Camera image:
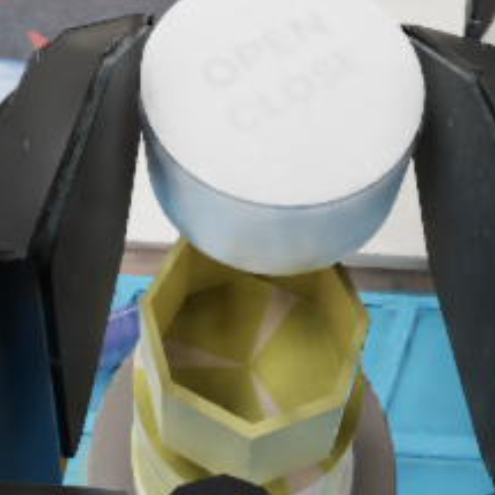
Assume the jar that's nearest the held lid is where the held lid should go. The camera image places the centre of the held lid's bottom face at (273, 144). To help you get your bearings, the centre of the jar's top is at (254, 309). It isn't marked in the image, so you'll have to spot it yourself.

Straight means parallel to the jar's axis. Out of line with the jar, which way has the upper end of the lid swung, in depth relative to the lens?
Toward the lens
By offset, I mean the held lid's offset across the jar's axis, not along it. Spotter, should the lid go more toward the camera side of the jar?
Yes
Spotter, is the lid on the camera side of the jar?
No
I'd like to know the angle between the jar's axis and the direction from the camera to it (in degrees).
31
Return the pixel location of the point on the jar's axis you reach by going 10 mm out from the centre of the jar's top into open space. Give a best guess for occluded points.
(259, 263)
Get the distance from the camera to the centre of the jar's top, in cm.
10.7 cm
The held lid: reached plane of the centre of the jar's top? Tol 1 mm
No
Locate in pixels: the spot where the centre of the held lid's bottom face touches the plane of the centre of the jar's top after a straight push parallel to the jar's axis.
(265, 220)
